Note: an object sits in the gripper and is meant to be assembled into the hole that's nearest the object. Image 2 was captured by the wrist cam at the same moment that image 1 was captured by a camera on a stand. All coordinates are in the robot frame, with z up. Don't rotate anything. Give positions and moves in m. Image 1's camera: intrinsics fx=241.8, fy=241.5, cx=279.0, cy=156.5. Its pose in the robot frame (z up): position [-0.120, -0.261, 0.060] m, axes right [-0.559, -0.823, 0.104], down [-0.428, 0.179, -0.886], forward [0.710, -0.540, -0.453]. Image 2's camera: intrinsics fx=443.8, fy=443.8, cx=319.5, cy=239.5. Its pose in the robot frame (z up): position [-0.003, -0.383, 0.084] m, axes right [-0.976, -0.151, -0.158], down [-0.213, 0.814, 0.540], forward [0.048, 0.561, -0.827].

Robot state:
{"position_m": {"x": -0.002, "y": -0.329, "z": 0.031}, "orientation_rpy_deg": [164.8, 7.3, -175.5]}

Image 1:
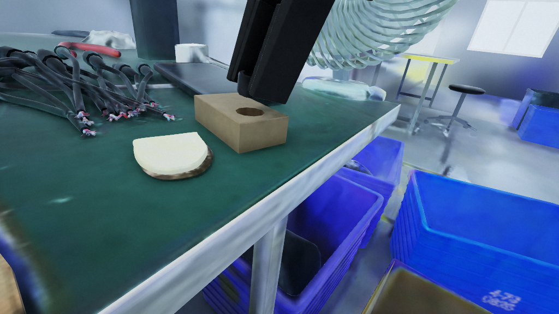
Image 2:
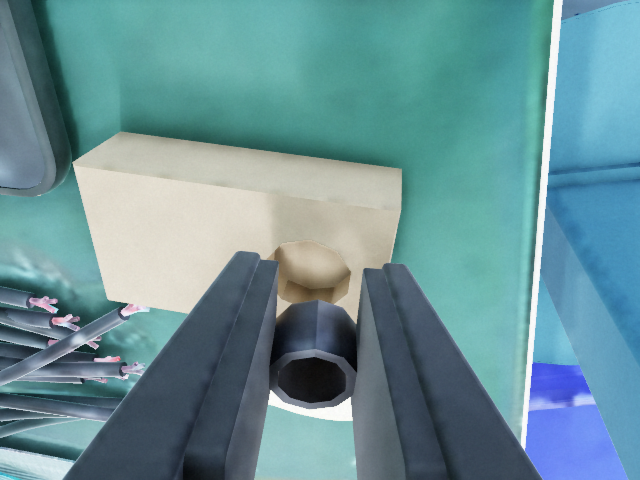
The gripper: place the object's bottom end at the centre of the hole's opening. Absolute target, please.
{"x": 0.002, "y": -0.331, "z": 0.019}
